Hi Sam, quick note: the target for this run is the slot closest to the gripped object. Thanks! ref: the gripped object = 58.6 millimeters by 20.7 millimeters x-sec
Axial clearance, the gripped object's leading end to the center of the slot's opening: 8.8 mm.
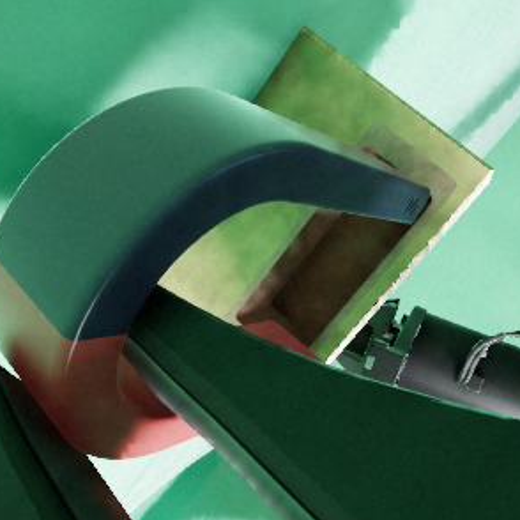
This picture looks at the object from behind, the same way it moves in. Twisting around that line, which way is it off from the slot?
Counterclockwise.
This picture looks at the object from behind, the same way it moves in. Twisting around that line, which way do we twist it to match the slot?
Clockwise.
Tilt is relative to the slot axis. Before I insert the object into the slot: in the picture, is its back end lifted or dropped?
Lifted
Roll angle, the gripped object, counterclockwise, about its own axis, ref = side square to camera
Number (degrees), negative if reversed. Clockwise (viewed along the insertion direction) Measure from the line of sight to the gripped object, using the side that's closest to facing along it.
-36
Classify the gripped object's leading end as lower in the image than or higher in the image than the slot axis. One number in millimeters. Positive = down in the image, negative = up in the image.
2.7
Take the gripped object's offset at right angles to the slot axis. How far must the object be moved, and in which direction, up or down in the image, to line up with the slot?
2.7 mm up
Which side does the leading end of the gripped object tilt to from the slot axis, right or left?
Right
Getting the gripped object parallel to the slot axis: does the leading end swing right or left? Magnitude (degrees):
Left, 14°
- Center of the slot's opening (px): [326, 262]
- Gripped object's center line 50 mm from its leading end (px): [197, 282]
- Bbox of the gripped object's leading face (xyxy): [258, 150, 434, 392]
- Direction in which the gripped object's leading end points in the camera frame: [0.55, -0.03, 0.83]
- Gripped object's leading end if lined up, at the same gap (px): [317, 264]
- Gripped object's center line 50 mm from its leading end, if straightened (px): [259, 304]
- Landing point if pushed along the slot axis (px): [345, 273]
